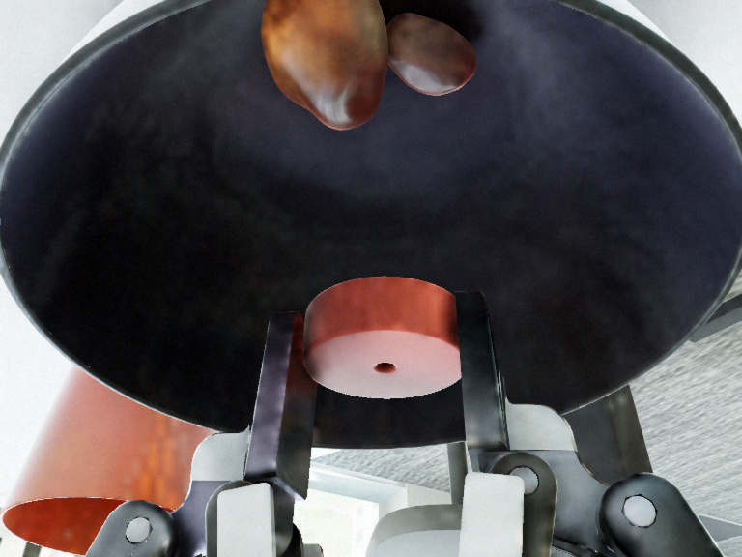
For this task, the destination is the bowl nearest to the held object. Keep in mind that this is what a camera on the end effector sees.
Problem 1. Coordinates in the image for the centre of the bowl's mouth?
(375, 305)
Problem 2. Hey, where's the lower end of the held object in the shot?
(385, 317)
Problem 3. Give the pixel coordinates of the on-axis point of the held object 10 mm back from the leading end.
(385, 355)
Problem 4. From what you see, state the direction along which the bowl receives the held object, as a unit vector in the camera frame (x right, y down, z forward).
[0.00, -0.79, 0.61]
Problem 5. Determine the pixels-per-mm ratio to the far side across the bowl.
2.4
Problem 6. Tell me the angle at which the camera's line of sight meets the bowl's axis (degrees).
54.9°
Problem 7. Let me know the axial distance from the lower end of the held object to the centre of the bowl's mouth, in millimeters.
4.0 mm
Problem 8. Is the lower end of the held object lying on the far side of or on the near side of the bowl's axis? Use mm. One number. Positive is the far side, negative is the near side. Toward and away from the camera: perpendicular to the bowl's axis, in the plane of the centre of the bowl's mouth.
-0.5
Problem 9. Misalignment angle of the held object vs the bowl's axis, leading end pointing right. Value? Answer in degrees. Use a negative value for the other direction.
1.2
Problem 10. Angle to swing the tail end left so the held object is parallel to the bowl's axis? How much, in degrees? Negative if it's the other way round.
-1.2
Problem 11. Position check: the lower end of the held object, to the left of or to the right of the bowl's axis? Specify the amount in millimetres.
right, 2.4 mm
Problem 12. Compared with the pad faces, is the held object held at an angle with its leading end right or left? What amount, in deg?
right, 1.0°
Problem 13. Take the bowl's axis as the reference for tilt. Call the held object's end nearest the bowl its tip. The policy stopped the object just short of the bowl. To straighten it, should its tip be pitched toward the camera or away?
Its tip should be pitched away from the camera.
